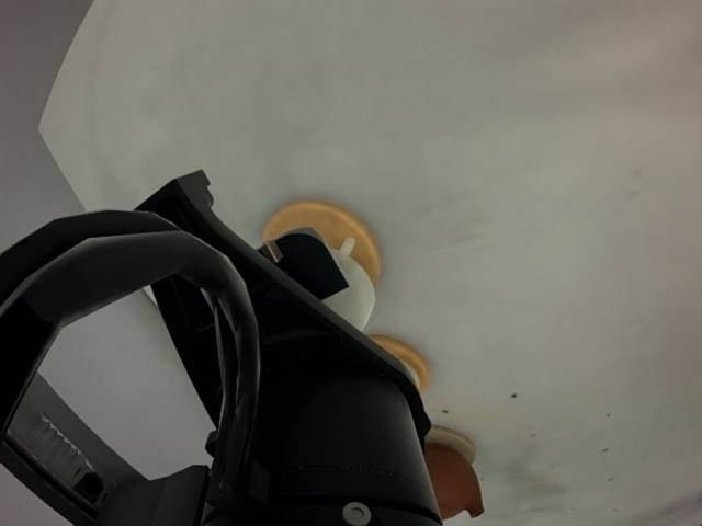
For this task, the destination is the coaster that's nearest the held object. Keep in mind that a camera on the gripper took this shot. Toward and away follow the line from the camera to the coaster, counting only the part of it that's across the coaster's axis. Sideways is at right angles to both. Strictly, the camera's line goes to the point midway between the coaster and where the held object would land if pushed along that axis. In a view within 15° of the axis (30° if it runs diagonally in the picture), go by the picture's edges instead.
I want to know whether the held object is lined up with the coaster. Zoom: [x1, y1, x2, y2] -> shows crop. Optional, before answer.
[180, 140, 500, 460]
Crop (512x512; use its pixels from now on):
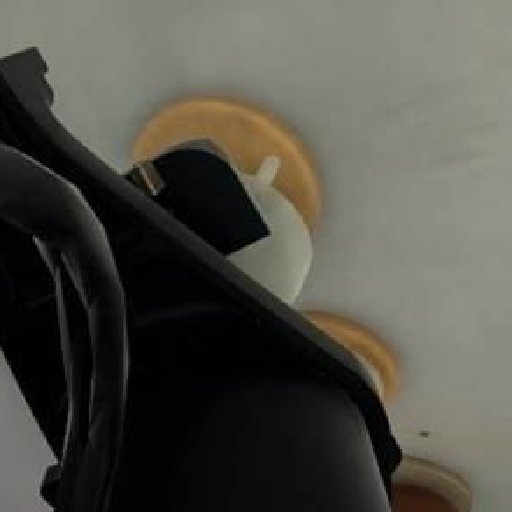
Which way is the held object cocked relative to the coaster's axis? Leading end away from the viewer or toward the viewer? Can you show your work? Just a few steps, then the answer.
If it were straight, the held object would be seen about 43° from end-on
It's seen about 41° from end-on
Its tail end leans 43 - 41 = 2° toward the viewer, so its leading end points away from the viewer
Final answer: away
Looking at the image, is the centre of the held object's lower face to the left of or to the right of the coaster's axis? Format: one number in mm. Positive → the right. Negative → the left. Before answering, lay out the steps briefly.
Leading end at (233, 238), coaster at (218, 194)
Gap along the axis ≈ 17.1 mm
Pushed straight on, it lands at (248, 210)
Its miss has a component of 34.3 px to the right
Scale that way ≈ 2.74 px/mm
Offset = 34.3 / 2.74 = 12.5 mm
Final answer: 12.5
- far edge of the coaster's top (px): (184, 254)
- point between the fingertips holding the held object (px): (220, 253)
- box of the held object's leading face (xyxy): [159, 167, 312, 300]
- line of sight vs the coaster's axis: 40°
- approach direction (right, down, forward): [0.28, -0.54, 0.80]
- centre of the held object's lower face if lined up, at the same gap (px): (200, 221)
